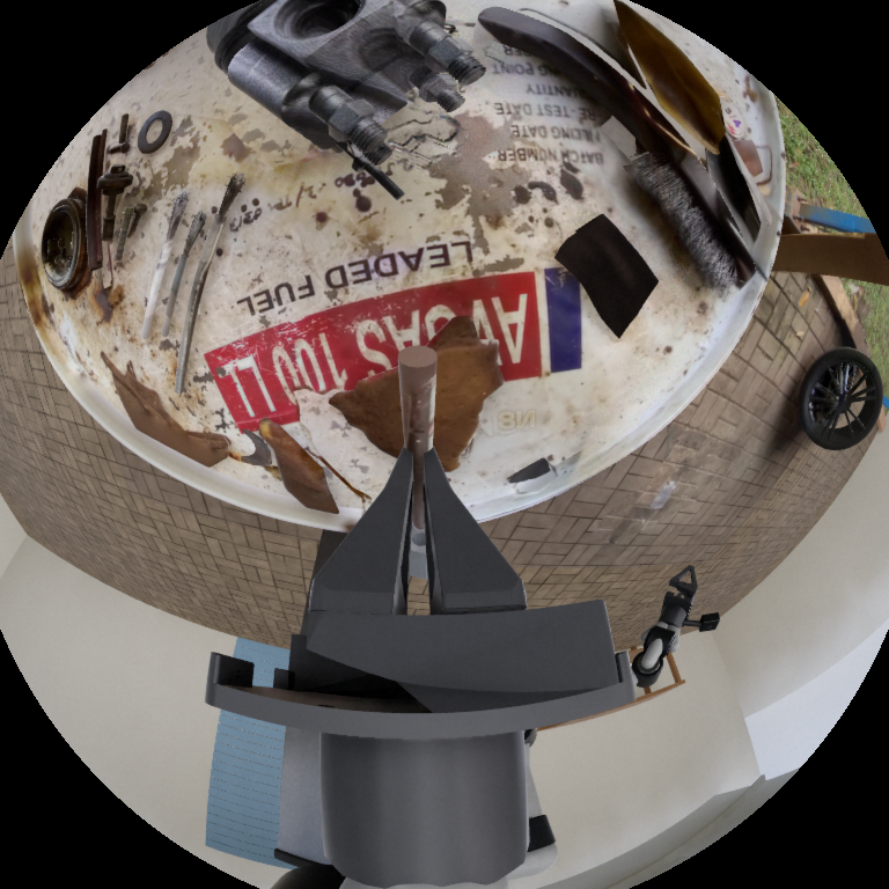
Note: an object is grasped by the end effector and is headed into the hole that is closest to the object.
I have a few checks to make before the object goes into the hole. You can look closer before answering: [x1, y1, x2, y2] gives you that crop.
[350, 460, 470, 580]
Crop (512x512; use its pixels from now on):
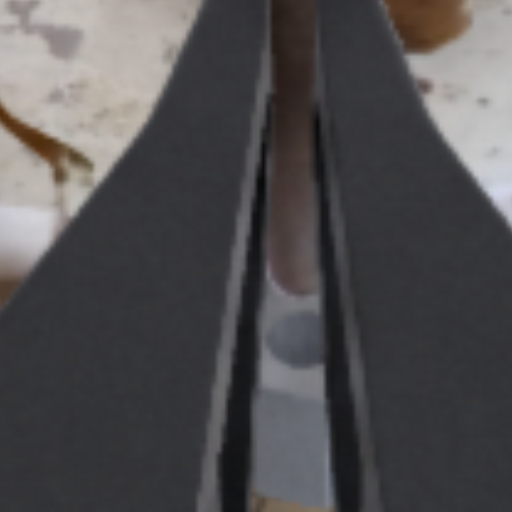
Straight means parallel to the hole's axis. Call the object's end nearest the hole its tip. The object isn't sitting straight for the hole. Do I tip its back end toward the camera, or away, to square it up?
Away
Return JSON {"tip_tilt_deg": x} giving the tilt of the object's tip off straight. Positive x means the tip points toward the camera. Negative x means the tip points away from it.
{"tip_tilt_deg": -13.9}
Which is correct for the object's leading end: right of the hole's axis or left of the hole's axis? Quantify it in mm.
0.1 mm left
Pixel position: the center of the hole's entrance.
(303, 339)
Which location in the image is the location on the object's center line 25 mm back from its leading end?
(297, 174)
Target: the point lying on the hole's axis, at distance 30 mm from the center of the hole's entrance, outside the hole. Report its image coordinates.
(298, 187)
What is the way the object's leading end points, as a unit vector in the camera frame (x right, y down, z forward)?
[-0.05, 0.65, 0.76]
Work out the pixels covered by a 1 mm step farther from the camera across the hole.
5.7
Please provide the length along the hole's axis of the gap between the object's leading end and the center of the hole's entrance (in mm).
13.9
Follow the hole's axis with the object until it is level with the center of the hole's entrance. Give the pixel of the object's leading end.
(302, 337)
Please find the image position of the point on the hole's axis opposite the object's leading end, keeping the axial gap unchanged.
(301, 273)
